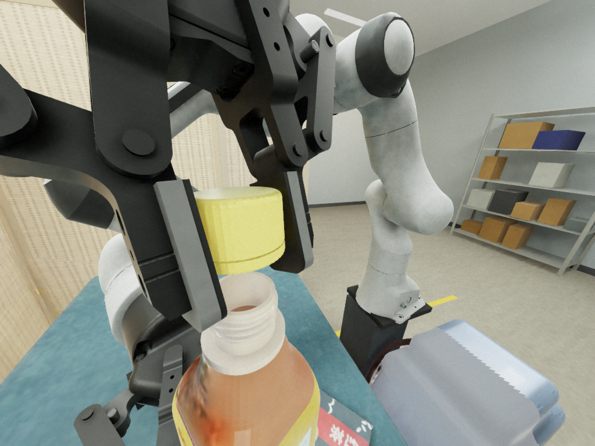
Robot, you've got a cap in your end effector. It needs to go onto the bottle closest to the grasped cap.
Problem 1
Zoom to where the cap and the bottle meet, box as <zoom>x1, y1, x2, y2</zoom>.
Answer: <zoom>120, 100, 320, 300</zoom>
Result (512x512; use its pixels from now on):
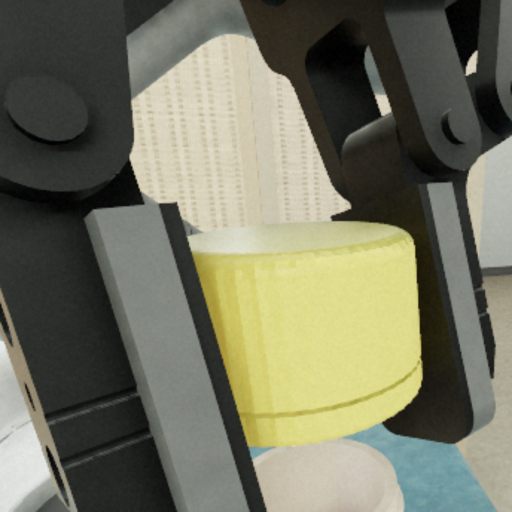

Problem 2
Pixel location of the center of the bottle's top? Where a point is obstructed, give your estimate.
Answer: (313, 485)

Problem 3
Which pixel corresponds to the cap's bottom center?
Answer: (310, 389)

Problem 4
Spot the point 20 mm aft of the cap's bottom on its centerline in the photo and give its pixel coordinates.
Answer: (293, 245)

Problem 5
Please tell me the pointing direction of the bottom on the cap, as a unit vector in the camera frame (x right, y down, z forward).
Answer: [0.02, 0.95, 0.30]

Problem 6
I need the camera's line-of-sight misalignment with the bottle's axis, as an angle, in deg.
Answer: 51 deg

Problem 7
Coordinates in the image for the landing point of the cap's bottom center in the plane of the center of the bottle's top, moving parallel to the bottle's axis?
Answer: (316, 485)

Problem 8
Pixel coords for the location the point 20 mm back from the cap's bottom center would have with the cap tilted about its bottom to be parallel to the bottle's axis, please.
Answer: (301, 247)

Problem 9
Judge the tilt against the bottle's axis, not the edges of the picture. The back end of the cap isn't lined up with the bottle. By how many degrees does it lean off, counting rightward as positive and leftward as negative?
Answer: -3°

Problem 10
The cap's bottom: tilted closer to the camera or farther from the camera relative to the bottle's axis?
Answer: Closer

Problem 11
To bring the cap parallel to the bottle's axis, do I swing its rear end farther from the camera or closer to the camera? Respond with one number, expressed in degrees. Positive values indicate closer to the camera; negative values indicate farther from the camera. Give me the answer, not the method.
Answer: 5
